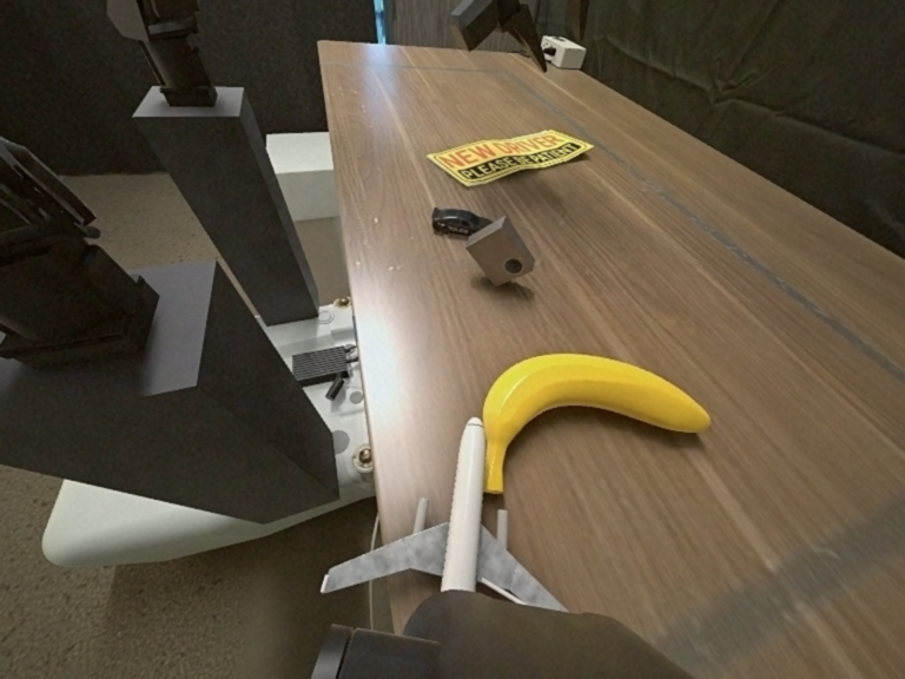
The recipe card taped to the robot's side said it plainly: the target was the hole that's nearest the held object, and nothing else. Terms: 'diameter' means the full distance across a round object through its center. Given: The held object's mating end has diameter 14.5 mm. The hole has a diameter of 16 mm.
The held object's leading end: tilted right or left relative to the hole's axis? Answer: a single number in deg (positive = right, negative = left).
-9.7
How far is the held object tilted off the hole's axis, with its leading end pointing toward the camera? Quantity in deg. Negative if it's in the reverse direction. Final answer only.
3.4
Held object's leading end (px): x=476, y=417
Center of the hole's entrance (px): x=513, y=266
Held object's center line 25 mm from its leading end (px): x=471, y=459
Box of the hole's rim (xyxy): [504, 259, 522, 273]
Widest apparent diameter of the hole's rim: 18 px
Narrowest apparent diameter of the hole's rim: 14 px
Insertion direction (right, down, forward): [0.30, -0.75, 0.59]
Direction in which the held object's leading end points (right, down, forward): [0.14, -0.82, 0.55]
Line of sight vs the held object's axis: 70.2°
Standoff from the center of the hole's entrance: 151 mm
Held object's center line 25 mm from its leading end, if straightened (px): x=464, y=457
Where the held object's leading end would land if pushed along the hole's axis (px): x=517, y=267
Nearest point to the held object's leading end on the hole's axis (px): x=469, y=415
